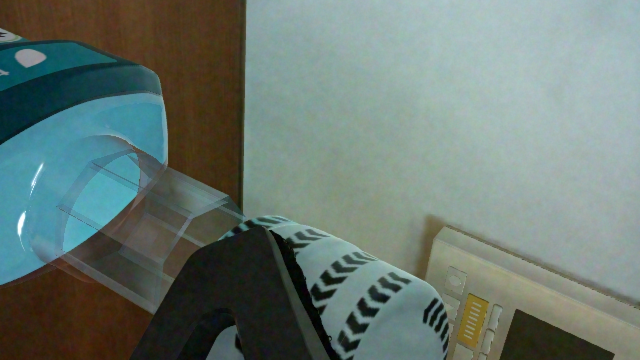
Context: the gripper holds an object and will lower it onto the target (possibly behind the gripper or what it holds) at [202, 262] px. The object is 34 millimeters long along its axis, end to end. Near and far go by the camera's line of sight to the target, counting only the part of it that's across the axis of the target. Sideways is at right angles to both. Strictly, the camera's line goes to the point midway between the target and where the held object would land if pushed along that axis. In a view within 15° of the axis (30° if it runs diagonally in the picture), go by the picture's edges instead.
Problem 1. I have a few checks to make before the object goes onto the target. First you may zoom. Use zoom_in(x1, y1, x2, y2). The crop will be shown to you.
zoom_in(100, 50, 410, 360)
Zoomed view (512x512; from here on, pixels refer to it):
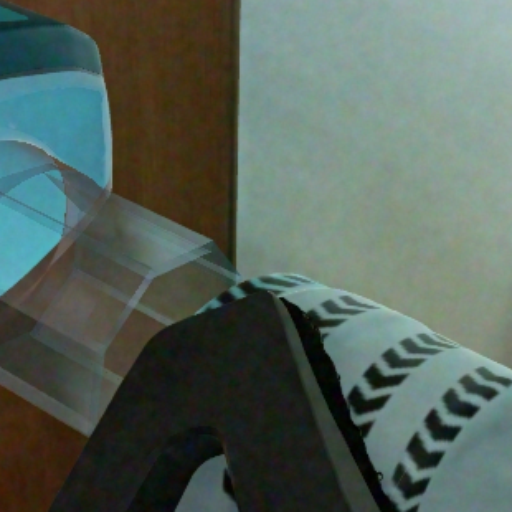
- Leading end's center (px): (248, 411)
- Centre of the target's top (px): (169, 351)
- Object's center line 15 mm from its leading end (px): (340, 464)
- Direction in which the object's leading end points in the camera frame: [-0.69, -0.24, 0.68]
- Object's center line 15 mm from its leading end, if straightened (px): (361, 473)
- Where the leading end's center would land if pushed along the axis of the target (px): (175, 372)

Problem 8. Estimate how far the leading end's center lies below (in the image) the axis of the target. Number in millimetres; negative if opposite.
1.7

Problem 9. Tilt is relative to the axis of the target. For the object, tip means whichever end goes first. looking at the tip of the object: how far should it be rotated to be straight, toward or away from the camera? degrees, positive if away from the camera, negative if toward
-19°

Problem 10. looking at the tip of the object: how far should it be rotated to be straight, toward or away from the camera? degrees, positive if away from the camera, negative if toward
-19°

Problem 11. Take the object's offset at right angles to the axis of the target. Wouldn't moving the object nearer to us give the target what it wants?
Yes
